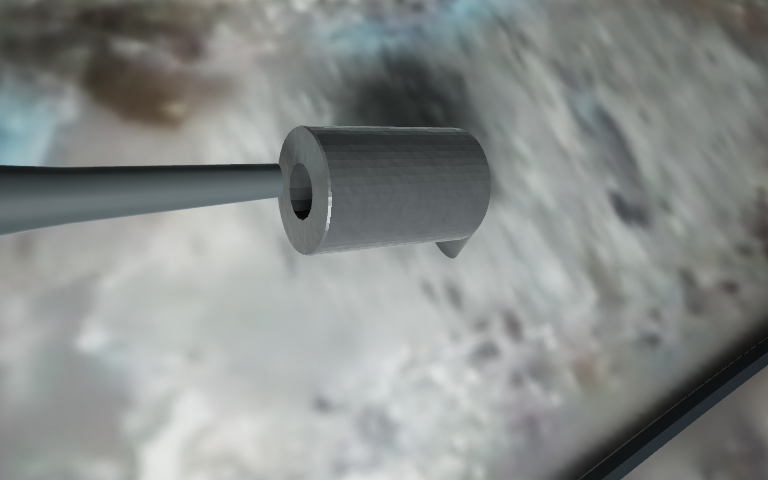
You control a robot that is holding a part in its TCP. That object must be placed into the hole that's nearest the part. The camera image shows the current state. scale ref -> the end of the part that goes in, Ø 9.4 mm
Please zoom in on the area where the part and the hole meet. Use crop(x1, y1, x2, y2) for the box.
crop(40, 30, 330, 320)
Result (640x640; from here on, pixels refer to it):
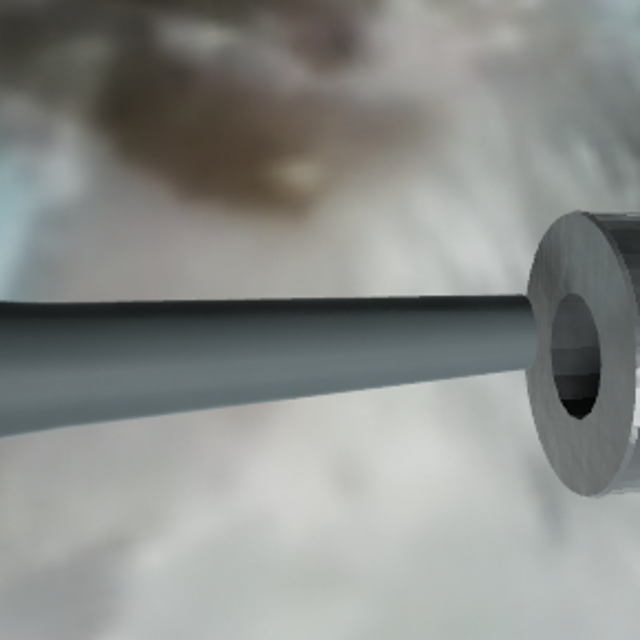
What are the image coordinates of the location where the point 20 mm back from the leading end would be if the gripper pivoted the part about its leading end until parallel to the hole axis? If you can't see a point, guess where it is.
x=322, y=338
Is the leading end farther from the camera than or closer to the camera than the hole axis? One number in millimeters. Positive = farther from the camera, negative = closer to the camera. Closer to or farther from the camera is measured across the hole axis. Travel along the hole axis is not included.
-3.2
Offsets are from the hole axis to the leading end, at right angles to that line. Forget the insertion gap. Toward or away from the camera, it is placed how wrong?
Too much toward the camera
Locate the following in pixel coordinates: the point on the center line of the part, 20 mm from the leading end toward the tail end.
x=320, y=346
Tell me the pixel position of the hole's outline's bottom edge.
x=578, y=420
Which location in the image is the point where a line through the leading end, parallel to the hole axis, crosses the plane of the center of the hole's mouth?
x=585, y=329
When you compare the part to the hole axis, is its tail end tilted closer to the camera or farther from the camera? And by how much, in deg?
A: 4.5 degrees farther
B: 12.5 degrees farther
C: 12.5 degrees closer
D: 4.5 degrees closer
A
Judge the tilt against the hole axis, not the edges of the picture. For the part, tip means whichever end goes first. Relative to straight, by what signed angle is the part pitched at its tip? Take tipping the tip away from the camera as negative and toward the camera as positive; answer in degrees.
+4.5°
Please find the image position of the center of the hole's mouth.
x=574, y=356
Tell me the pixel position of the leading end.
x=525, y=331
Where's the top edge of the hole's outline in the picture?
x=571, y=292
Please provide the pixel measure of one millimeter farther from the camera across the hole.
3.7
